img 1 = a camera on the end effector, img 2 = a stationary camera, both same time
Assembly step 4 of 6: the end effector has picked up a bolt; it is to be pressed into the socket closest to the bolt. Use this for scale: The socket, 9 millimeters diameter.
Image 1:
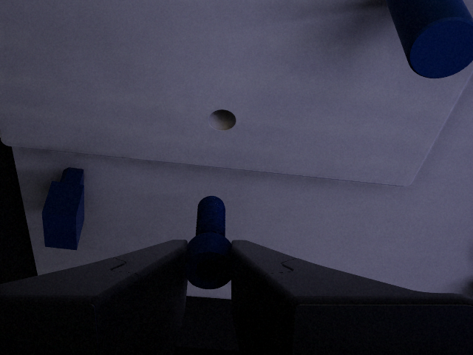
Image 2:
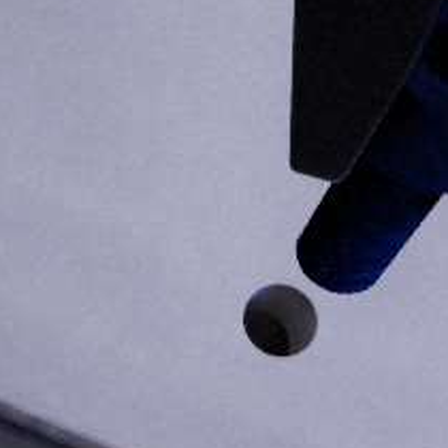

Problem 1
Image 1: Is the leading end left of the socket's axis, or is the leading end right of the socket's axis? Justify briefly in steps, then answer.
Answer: Leading end at [211, 207], socket at [222, 120]
Gap along the axis ≈ 35.9 mm
Pushed straight in, it lands at [214, 126]
Its miss has a component of 7.1 px left
Scale that way ≈ 2.97 px/mm
Offset = 7.1 / 2.97 = 2.4 mm
=> Left

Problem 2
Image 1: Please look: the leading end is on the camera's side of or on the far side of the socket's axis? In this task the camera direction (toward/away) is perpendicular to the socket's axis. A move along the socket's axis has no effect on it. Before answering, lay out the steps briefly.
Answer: Image 1: leading end at [211, 207], socket at [222, 120]
Image 2: leading end at [337, 259], socket at [280, 320]
Let g be the gap along the axis, d the offset away from image 1's camera, and s the offset to the right in image 1
s ≈ -2.4 mm
In image 1 it looks 25.5 mm out along the axis: 0.65 g + 0.76 d + 0.01 s = 25.5
In image 2 it looks 7.6 mm out along the axis: 0.31 g - 0.82 d + 0.49 s = 7.6
Solving: g = 35.9 mm, d = 2.9 mm
=> Far side

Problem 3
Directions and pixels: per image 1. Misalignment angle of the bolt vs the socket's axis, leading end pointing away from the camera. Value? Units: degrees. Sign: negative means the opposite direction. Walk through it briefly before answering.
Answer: If it were straight, the bolt would be seen about 50° from end-on
It's seen about 34° from end-on
Its rear end leans 50 - 34 = 16° towards the camera, so its leading end points away from the camera
=> 16

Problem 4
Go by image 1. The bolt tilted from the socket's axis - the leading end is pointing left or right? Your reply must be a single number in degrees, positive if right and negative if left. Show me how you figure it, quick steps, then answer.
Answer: Leading end at [211, 207]
20 mm back along its center line: [209, 250]
If it were straight, that would be at [209, 264]
The difference has a component of 0.2 px right
At about 3.75 px/mm, that's 0.2 / 3.75 = 0.1 mm
Its rear end leans asin(0.1 / 20) = 0° that way
=> 0
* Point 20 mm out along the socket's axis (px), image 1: [221, 162]
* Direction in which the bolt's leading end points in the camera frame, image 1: [-0.02, -0.52, 0.86]
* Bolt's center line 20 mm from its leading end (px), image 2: [425, 130]
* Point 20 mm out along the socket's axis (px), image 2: [323, 281]
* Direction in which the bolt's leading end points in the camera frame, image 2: [-0.10, 0.46, 0.88]
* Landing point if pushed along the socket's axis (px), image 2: [255, 335]
